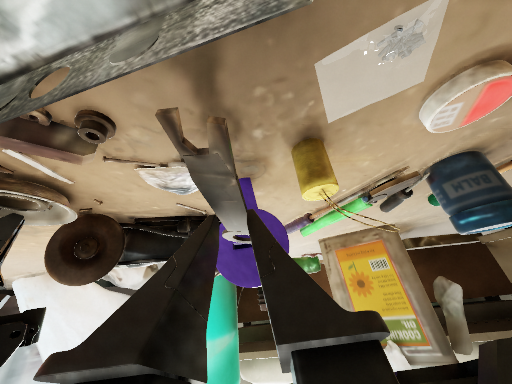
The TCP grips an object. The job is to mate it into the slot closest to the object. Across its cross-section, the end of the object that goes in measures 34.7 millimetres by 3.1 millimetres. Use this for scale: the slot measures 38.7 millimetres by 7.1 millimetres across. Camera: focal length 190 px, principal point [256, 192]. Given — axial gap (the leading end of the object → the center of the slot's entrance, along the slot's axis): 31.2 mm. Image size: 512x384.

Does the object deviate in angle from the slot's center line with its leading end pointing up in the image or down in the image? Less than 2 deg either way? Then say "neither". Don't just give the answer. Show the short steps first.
Leading end at [247, 241]
50 mm back along its center line: [240, 225]
If it were straight, that would be at [238, 226]
The difference has a component of 1.5 px up in the image
At about 1.38 px/mm, that's 1.5 / 1.38 = 1.1 mm
Its back end leans asin(1.1 / 50) = 1° that way, so its leading end points down in the image
Final answer: neither
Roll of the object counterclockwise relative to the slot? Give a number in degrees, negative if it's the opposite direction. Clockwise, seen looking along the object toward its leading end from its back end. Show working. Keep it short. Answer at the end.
Across its leading end, its midline runs from [240, 241] to [255, 242]
Matched to the slot, that would run from [239, 242] to [255, 240]
So it's rolled about 10° clockwise
Final answer: -10
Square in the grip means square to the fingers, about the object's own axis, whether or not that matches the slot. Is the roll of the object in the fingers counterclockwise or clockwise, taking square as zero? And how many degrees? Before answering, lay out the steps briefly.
Across its leading end, its midline runs from [240, 241] to [255, 242]
Square in the fingers, that would run from [240, 242] to [255, 240]
So it's rolled about 11° clockwise
Final answer: 11 deg clockwise
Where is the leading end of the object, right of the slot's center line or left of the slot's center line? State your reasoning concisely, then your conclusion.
Leading end at [247, 241], slot at [250, 244]
Gap along the axis ≈ 31.2 mm
Pushed straight in, it lands at [251, 248]
Its miss has a component of 1.6 px right
Scale that way ≈ 0.91 px/mm
Offset = 1.6 / 0.91 = 1.8 mm
Final answer: Right
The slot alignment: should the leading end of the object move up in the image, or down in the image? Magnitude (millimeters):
4.2 mm up
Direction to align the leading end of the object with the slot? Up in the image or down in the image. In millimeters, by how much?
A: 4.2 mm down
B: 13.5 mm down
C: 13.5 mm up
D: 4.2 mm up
D
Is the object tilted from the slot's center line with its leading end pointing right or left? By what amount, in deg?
1 deg left
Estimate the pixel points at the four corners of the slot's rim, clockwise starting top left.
[232, 243], [267, 238], [268, 245], [232, 249]
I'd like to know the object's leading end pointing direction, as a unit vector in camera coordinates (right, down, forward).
[0.07, 0.47, 0.88]
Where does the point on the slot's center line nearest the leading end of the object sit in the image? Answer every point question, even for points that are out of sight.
[246, 237]
